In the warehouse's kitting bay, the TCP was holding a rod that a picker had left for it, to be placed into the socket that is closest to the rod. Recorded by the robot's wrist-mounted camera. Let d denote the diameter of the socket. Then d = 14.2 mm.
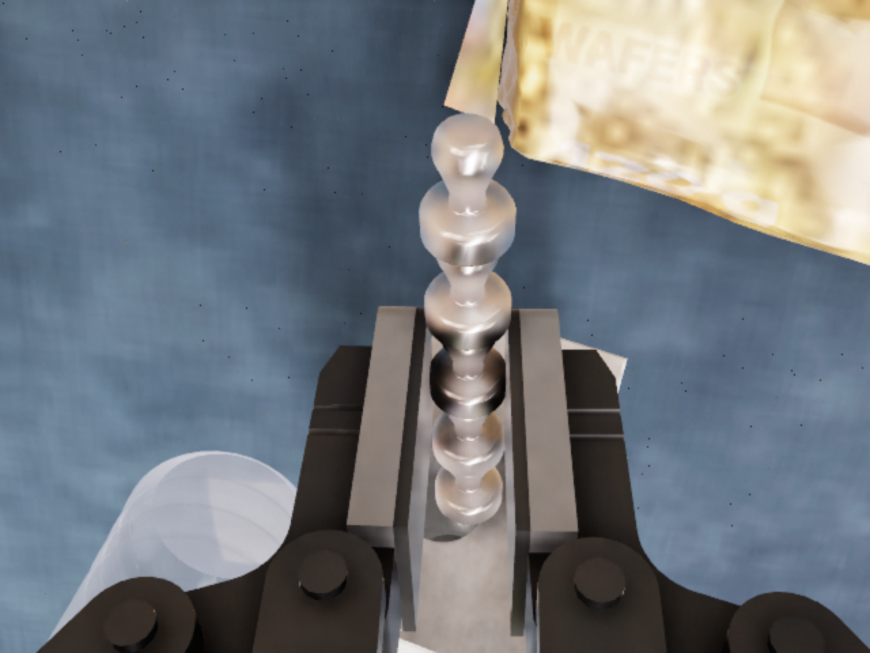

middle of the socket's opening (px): (443, 500)
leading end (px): (468, 496)
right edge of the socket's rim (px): (485, 498)
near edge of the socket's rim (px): (444, 542)
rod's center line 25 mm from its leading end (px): (468, 413)
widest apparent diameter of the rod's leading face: 66 px
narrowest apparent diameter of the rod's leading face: 59 px
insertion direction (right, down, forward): [0.03, 0.50, 0.86]
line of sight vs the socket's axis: 20.3°
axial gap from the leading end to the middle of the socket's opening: 2 mm

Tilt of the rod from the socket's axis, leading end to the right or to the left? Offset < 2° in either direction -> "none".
none

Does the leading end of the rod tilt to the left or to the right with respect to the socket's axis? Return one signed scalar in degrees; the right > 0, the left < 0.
-0.6

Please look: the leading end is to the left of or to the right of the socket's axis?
right

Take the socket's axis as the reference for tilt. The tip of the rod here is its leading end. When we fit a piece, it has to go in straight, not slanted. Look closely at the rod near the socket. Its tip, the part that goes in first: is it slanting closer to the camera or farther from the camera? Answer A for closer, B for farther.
A

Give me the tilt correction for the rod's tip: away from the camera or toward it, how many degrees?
Away from the camera, 8.0°
